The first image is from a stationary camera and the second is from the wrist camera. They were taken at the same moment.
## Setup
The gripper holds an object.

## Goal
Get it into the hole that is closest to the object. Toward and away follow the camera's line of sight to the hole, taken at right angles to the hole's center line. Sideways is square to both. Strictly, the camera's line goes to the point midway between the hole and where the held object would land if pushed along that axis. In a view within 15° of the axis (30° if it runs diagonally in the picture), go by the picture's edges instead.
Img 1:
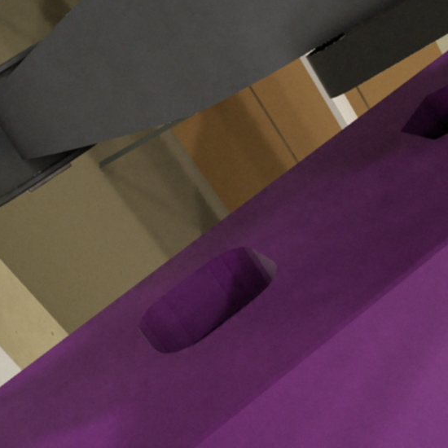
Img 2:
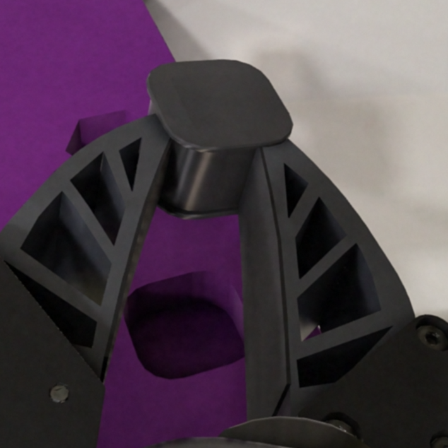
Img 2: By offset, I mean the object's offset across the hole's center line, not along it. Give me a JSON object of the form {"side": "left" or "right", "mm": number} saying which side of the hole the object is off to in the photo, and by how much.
{"side": "right", "mm": 2.2}
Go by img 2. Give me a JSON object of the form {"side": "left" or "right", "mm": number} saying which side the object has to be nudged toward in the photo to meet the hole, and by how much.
{"side": "left", "mm": 2.2}
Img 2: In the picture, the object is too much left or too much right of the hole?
Too much right
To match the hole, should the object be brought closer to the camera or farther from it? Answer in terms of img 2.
Closer
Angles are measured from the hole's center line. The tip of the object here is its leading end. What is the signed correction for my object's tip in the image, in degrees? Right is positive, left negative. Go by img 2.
10°
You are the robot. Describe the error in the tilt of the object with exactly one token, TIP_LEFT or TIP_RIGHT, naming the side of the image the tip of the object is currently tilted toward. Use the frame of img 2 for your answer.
TIP_LEFT
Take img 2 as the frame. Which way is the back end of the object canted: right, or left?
It's canted right.
